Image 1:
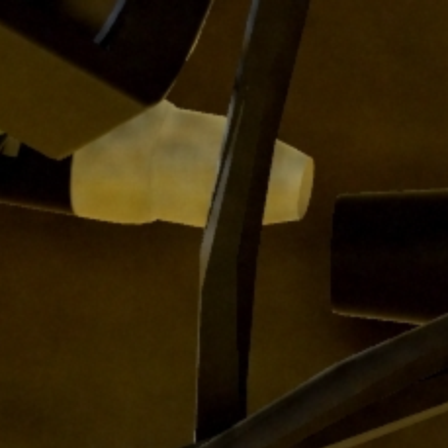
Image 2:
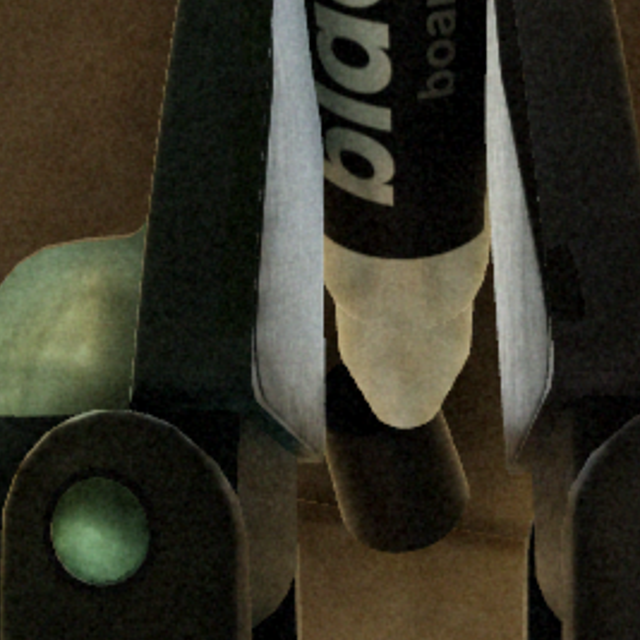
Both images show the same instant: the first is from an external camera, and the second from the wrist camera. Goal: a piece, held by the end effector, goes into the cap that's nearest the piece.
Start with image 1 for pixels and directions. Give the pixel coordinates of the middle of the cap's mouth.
(337, 253)
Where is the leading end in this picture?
(305, 188)
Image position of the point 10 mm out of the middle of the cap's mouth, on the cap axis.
(258, 250)
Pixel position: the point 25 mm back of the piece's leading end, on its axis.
(116, 154)
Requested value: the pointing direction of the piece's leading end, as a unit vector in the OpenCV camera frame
[0.97, 0.18, -0.15]
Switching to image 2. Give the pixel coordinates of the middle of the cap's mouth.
(371, 392)
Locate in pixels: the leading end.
(405, 402)
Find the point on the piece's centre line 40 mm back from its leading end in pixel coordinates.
(400, 96)
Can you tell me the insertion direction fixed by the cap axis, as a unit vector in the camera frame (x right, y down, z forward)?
[0.21, 0.71, 0.67]
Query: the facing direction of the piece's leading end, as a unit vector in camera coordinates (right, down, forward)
[0.03, 0.71, 0.70]
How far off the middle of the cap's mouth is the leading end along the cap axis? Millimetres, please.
4.3 mm
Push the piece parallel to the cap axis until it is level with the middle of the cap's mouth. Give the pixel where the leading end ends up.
(411, 425)
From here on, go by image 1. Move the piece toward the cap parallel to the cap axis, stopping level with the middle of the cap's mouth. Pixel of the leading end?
(339, 189)
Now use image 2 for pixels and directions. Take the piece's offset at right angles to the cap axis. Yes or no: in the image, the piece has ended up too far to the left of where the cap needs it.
No
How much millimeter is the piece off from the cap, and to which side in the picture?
3.7 mm to the right
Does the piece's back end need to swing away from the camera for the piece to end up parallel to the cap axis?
Yes
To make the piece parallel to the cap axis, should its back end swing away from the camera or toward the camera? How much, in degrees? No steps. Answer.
Away, 3°
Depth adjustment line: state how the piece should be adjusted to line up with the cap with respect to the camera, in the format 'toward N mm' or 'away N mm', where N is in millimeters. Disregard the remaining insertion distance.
away 7.3 mm
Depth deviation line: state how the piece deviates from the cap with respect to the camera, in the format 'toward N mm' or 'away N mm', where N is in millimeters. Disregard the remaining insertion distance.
toward 7.3 mm
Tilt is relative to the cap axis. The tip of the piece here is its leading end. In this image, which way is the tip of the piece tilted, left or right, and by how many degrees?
Left, 10 degrees
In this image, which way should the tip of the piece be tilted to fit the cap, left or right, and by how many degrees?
Right, 10 degrees
